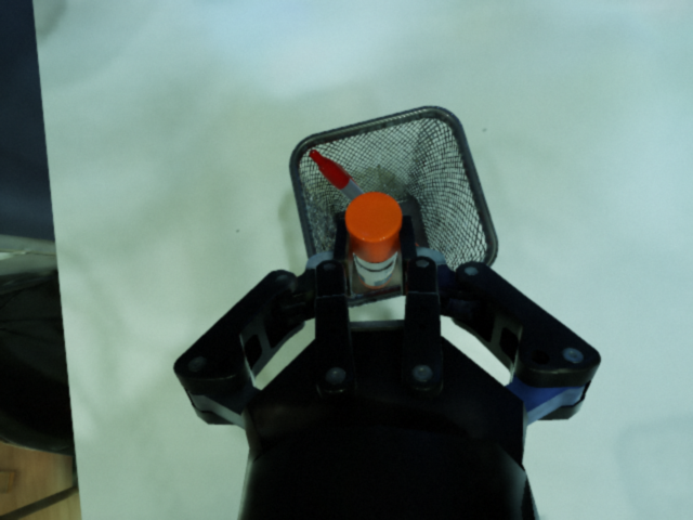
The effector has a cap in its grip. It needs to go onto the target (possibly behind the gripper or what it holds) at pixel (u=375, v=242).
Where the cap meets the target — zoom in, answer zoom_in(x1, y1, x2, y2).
zoom_in(340, 180, 450, 290)
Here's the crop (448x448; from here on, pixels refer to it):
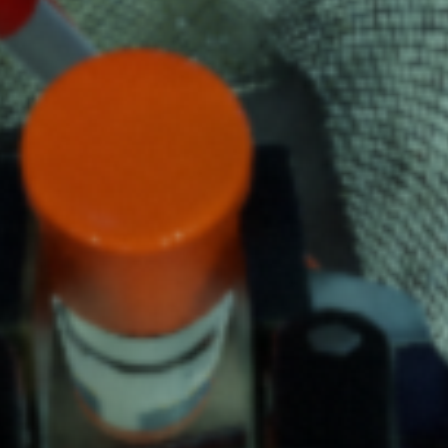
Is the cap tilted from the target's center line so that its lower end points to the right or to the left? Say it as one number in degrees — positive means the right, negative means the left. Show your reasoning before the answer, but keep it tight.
Lower end at (141, 238)
20 mm back along its center line: (136, 165)
If it were straight, that would be at (140, 197)
The difference has a component of 3.9 px to the left
At about 8.55 px/mm, that's 3.9 / 8.55 = 0.5 mm
Its top leans asin(0.5 / 20) = 1° that way, so its lower end points to the right
Final answer: 1
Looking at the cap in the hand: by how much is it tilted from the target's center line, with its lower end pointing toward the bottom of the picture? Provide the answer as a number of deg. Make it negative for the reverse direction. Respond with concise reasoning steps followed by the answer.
Lower end at (141, 238)
20 mm back along its center line: (136, 165)
If it were straight, that would be at (140, 197)
The difference has a component of 32.1 px toward the top of the picture
At about 8.23 px/mm, that's 32.1 / 8.23 = 3.9 mm
Its top leans asin(3.9 / 20) = 11° that way, so its lower end points toward the bottom of the picture
Final answer: 11
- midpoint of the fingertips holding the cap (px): (139, 211)
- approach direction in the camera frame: [0.07, 0.19, 0.98]
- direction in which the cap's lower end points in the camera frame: [0.09, 0.38, 0.92]
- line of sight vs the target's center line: 14 degrees
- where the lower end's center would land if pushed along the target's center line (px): (141, 256)
